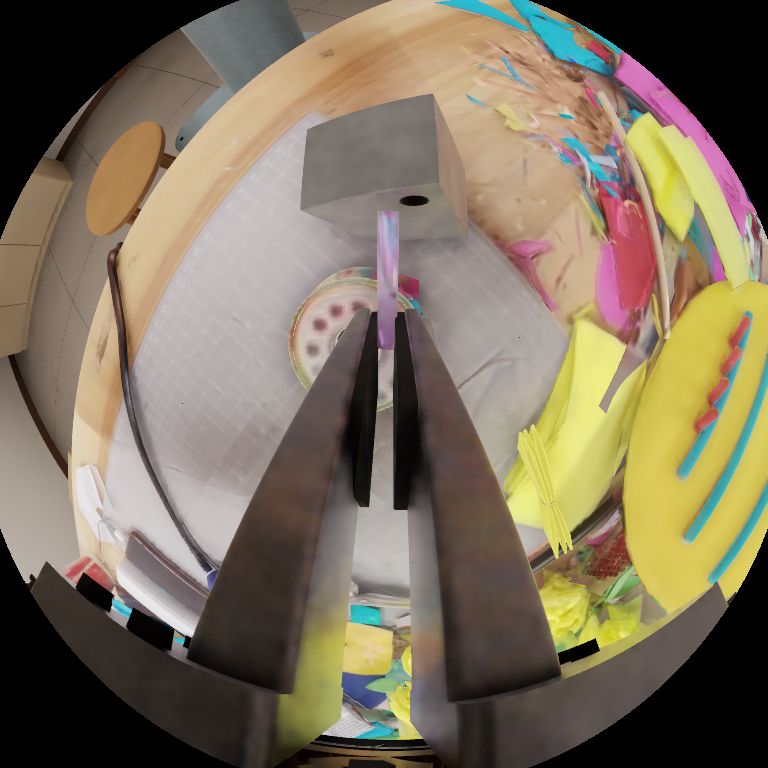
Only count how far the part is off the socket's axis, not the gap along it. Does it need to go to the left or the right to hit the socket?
right
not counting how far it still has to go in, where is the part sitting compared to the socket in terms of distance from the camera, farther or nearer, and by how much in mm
nearer, 2.6 mm
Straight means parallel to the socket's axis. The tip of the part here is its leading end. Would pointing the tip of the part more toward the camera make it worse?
Yes
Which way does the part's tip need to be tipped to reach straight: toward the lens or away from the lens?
Away from the lens, by 14°.
